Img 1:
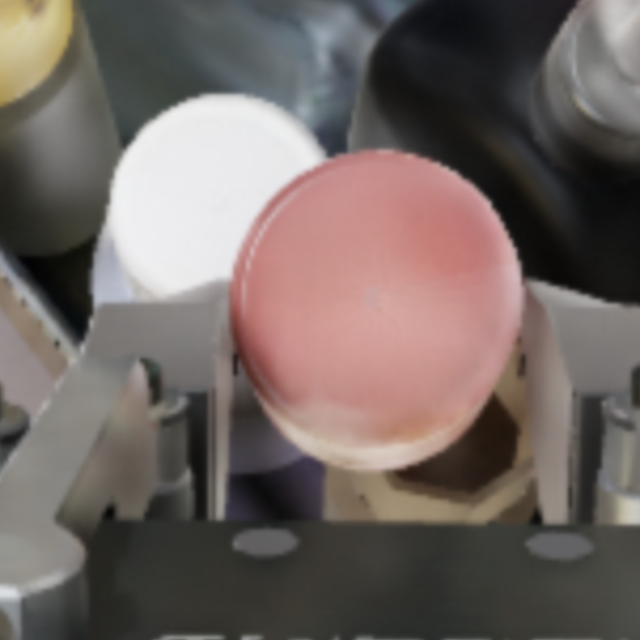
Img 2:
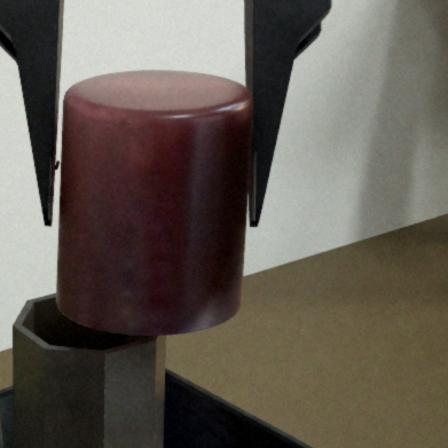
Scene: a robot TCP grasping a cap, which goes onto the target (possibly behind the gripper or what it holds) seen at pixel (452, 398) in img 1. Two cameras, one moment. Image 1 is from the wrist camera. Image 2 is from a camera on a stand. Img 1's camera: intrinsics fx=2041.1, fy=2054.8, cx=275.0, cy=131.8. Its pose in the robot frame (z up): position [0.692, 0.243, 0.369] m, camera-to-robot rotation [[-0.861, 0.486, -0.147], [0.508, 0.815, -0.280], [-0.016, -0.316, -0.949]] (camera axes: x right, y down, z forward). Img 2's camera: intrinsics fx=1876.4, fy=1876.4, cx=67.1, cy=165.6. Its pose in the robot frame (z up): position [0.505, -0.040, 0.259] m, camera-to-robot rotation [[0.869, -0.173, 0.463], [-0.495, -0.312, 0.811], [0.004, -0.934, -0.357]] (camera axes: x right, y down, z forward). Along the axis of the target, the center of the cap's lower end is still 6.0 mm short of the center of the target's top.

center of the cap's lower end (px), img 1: [373, 339]
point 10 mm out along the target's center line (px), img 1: [458, 381]
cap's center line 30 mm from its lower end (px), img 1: [382, 302]
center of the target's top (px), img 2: [90, 320]
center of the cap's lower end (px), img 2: [148, 303]
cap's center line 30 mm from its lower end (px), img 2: [151, 129]
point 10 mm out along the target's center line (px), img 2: [90, 266]
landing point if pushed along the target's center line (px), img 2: [148, 335]
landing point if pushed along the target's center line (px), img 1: [372, 350]

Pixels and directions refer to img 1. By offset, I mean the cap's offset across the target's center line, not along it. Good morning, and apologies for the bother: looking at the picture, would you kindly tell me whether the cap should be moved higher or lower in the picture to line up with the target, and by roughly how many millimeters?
Lower, by 5.9 mm

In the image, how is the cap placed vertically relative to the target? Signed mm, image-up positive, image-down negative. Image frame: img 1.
+5.9 mm

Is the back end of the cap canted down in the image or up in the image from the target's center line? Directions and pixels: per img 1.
down

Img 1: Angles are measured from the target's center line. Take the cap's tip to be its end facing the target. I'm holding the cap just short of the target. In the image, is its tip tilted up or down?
Up

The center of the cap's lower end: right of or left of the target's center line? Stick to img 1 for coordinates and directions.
left

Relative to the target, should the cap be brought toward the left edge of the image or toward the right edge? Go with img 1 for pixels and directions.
It should be brought toward the right edge.
